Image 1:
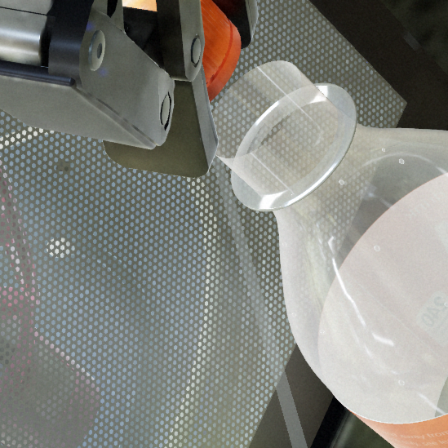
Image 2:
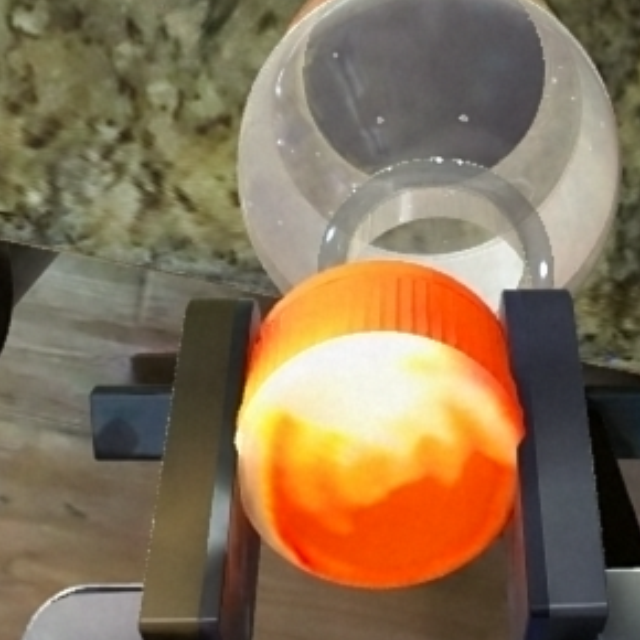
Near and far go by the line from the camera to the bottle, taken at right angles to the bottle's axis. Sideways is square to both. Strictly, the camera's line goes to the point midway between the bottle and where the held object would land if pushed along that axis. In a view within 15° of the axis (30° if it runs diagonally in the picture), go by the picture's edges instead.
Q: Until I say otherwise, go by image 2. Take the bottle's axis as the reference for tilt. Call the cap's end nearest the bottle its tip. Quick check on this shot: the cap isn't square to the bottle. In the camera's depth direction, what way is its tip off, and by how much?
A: Toward the camera, 4°
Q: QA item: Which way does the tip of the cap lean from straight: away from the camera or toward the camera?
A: The tip leans 4° toward the camera.
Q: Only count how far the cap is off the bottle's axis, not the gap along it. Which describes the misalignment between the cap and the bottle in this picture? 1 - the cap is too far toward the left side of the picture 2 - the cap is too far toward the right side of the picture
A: 1
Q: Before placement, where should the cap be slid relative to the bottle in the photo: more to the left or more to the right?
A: It should be slid more to the right.
